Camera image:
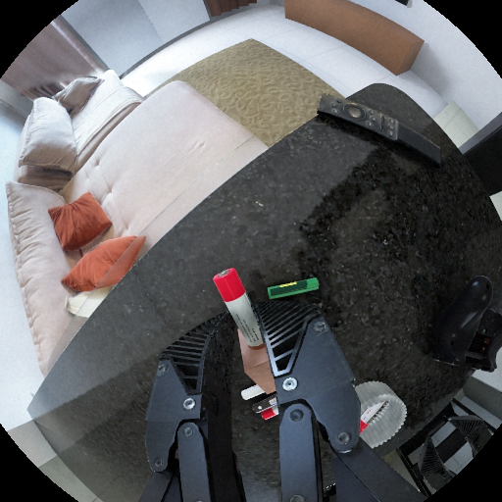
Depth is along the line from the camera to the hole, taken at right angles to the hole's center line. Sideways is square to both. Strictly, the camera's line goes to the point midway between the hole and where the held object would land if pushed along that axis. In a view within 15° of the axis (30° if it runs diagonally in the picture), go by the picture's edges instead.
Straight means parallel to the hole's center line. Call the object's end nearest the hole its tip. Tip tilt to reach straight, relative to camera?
8° away from the camera.
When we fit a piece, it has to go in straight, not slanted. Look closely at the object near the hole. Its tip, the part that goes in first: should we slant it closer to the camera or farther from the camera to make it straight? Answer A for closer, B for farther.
B
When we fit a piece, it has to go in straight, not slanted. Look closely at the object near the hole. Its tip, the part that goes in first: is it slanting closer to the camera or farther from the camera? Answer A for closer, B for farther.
A
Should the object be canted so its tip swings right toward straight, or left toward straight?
Right
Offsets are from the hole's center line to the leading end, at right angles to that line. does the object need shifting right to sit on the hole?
yes
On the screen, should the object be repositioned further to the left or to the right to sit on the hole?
It should be repositioned further to the right.
